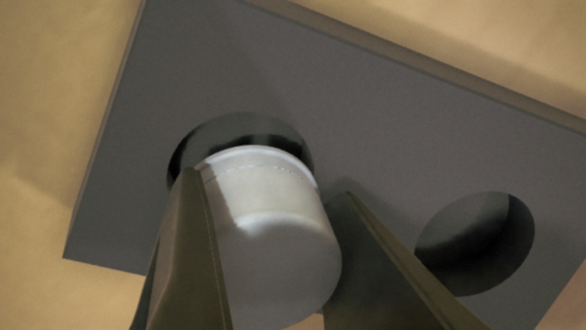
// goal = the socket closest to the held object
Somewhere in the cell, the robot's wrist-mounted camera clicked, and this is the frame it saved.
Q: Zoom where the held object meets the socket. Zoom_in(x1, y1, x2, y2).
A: zoom_in(110, 10, 380, 280)
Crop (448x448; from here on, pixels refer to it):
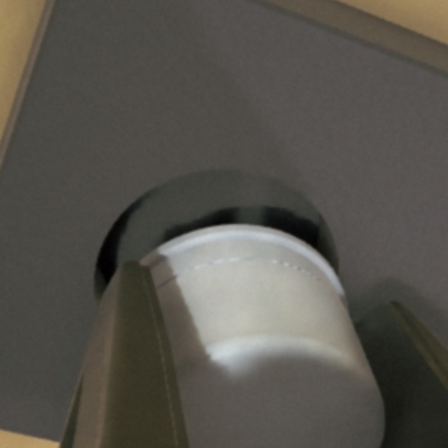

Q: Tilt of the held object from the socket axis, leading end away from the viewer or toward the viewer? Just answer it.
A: toward

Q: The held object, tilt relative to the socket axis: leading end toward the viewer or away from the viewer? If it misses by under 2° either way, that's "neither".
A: toward

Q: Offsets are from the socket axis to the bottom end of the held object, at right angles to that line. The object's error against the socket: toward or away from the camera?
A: Away

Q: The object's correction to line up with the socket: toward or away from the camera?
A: Toward
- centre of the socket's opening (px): [219, 282]
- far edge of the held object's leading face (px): [248, 414]
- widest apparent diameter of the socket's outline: 246 px
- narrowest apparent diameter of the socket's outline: 212 px
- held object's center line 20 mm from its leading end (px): [250, 429]
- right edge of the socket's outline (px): [338, 254]
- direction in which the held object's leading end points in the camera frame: [-0.19, -0.54, 0.82]
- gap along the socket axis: 6.1 mm
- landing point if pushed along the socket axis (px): [222, 303]
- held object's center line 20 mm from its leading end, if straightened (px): [248, 418]
